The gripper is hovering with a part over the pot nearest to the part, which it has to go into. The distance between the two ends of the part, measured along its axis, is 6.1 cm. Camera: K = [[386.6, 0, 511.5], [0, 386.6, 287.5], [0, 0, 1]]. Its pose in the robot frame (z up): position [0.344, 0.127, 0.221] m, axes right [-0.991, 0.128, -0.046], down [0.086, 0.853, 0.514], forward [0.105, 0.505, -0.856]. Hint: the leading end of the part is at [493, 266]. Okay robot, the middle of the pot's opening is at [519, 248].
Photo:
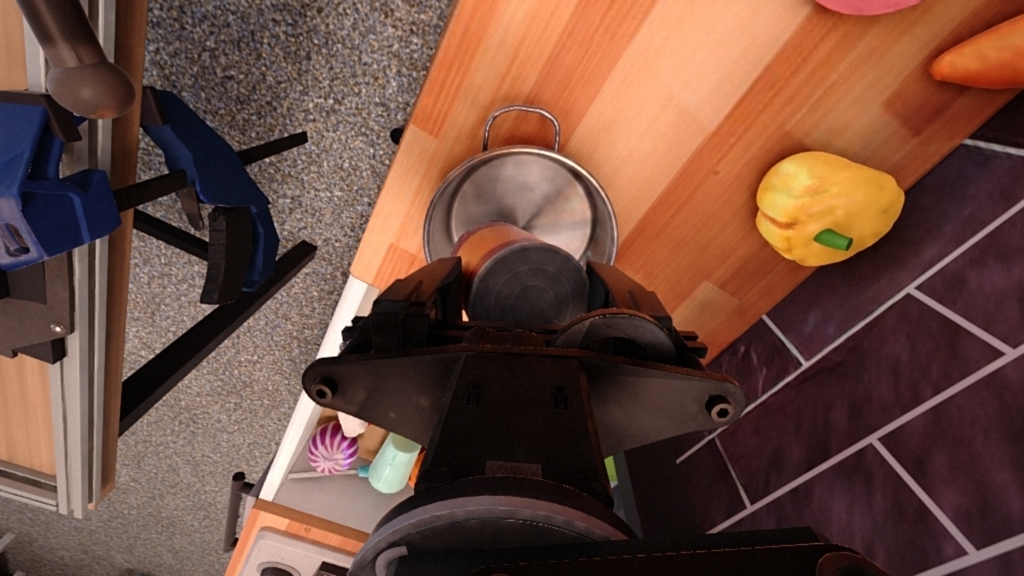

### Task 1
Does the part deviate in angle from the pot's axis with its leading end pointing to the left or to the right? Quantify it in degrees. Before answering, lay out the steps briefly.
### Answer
Leading end at [493, 266]
50 mm back along its center line: [522, 296]
If it were straight, that would be at [482, 327]
The difference has a component of 36.1 px to the right
At about 2.67 px/mm, that's 36.1 / 2.67 = 13.5 mm
Its rear end leans asin(13.5 / 50) = 16° that way, so its leading end points to the left
Answer: Left, 16°
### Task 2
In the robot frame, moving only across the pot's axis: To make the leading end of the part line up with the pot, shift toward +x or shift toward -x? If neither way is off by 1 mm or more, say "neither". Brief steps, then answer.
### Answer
Move to the right ≈ 11.6 mm, along [-0.97, 0.25, 0.00]
Move further from the camera ≈ -6.2 mm, along [0.25, 0.97, 0.00]
x: 11.6 × -0.97 + -6.2 × 0.25 = -12.8 mm
Answer: -x
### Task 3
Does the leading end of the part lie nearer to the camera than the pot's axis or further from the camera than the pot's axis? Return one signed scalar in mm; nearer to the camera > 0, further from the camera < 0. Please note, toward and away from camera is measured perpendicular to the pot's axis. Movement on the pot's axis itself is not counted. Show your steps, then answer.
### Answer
Leading end at [493, 266], pot at [519, 248]
Gap along the axis ≈ 10.1 mm
Pushed straight in, it lands at [495, 256]
Its miss has a component of 11.0 px further from the camera
Scale that way ≈ 1.78 px/mm
Offset = 11.0 / 1.78 = 6.2 mm
Answer: -6.2
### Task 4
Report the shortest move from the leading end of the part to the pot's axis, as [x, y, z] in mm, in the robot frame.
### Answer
[-12.8, -3.1, 0.0]
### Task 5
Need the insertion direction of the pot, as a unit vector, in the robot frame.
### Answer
[0.00, 0.00, -1.00]
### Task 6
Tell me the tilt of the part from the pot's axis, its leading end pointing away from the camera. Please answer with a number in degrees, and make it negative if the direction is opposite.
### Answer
16
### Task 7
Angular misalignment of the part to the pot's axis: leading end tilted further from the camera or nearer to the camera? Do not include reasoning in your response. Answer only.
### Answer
Further
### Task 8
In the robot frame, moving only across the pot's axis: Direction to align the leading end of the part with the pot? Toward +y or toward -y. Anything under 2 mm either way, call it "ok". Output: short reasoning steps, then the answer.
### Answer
Move to the right ≈ 11.6 mm, along [-0.97, 0.25, 0.00]
Move further from the camera ≈ -6.2 mm, along [0.25, 0.97, 0.00]
y: 11.6 × 0.25 + -6.2 × 0.97 = -3.1 mm
Answer: -y
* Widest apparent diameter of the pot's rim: 184 px
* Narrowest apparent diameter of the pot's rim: 168 px
